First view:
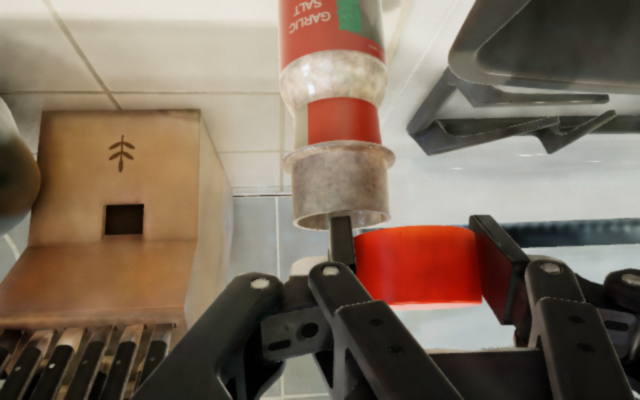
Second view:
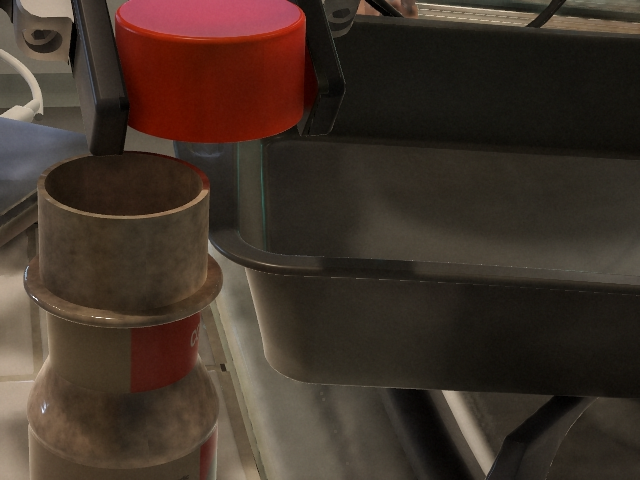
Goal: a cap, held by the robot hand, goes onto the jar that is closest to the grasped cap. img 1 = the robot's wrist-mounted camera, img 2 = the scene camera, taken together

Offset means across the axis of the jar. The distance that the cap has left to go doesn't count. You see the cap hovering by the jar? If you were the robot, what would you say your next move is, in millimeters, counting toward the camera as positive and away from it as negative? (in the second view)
+19 mm
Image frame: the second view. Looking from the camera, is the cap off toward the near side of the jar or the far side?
Far side
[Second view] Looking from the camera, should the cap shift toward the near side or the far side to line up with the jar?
Near side
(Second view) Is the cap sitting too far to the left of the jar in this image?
No
